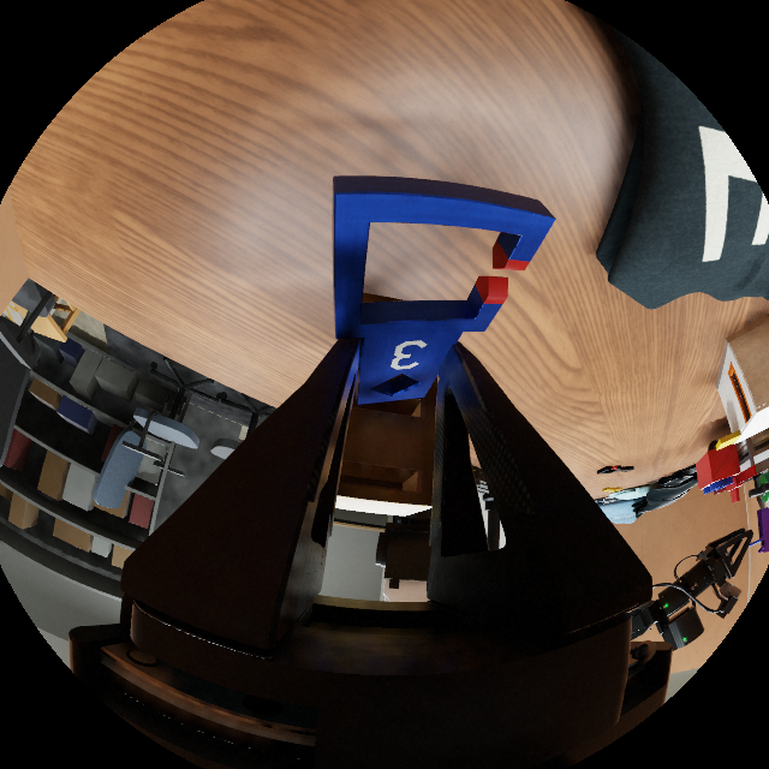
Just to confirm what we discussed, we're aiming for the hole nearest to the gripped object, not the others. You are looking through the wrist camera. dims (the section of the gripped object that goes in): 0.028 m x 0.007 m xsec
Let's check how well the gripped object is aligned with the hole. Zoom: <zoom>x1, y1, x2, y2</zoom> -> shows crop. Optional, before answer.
<zoom>190, 130, 570, 510</zoom>
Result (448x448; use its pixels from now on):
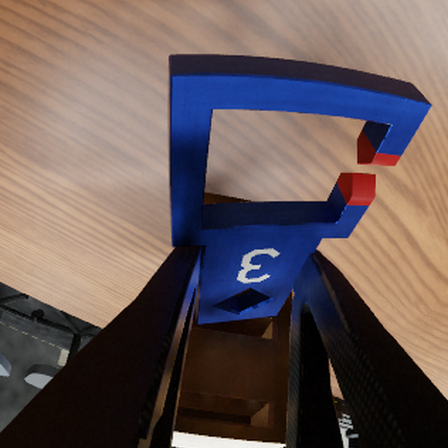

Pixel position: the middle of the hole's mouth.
(231, 322)

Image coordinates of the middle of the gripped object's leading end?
(236, 310)

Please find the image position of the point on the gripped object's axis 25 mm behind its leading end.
(248, 274)

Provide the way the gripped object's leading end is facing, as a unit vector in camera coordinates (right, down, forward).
[-0.12, 0.43, 0.89]

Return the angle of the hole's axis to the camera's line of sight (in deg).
27.5

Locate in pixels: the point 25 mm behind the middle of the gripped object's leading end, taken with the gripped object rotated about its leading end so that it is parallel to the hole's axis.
(252, 270)

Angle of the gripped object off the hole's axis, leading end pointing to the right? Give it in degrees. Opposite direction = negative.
1.2

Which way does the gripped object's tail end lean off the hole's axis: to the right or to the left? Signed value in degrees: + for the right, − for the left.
-1.2

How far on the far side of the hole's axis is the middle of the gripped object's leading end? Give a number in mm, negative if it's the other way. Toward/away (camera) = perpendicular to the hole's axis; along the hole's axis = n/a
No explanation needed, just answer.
3.4

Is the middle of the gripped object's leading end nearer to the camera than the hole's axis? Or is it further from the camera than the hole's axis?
further

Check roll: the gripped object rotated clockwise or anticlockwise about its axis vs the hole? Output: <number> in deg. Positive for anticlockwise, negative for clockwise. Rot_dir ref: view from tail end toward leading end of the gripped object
15.3

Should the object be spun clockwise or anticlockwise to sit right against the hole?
clockwise

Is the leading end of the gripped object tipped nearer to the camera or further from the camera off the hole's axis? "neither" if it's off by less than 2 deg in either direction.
further

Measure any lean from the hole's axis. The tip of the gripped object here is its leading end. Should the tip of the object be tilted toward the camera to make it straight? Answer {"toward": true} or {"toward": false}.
{"toward": true}

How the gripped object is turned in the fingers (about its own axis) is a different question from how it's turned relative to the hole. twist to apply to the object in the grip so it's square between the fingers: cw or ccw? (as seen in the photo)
cw

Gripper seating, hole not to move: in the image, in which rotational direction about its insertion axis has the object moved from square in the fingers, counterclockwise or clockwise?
Counterclockwise
